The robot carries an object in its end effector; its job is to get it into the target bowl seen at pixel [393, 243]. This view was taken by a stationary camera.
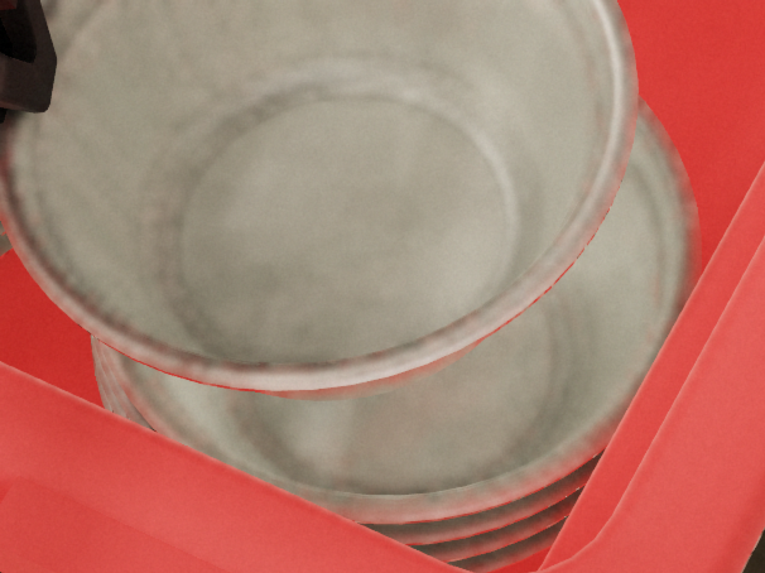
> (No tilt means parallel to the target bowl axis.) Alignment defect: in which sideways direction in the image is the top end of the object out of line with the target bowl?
Left
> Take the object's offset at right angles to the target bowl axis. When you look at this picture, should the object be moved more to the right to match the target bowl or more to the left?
right
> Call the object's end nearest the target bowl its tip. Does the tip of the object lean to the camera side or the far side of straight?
It leans to the camera side, by 2.0°.
